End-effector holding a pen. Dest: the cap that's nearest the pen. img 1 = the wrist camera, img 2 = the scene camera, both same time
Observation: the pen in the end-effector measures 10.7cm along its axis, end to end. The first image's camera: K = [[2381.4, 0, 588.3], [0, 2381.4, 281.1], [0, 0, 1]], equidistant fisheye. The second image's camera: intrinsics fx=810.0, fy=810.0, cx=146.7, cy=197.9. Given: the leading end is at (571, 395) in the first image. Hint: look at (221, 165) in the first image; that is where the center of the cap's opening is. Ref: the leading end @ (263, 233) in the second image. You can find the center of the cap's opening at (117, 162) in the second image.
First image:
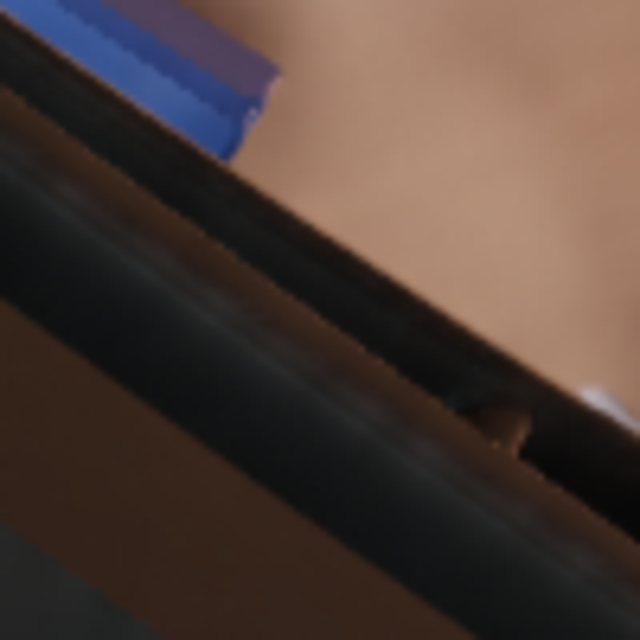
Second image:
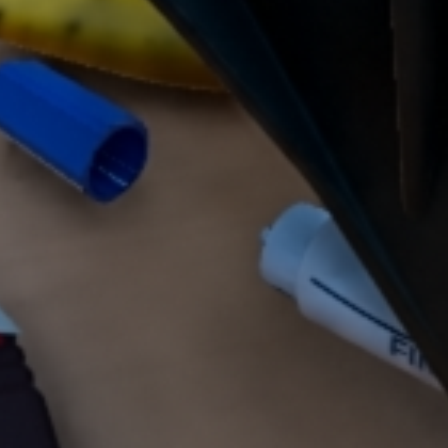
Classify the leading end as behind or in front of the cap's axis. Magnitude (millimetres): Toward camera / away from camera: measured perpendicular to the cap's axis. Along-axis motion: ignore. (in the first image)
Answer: in front, 3 mm

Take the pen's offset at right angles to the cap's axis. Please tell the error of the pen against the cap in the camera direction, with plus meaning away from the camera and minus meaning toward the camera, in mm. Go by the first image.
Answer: -3 mm

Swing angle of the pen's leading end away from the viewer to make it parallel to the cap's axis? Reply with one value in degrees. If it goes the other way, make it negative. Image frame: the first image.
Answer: -8

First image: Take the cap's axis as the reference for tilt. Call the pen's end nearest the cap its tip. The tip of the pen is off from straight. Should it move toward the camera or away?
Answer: toward

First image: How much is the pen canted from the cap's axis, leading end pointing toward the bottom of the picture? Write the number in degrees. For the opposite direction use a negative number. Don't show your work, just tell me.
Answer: -6

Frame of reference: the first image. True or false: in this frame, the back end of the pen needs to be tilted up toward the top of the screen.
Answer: True
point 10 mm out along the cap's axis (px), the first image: (329, 237)
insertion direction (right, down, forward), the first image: [-0.83, -0.55, -0.11]
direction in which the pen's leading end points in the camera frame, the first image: [-0.78, -0.63, 0.04]
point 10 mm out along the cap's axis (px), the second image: (157, 187)
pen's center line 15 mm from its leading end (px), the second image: (342, 270)
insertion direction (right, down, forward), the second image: [-0.71, -0.47, 0.53]
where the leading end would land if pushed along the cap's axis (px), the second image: (123, 146)
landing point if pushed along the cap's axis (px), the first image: (221, 162)
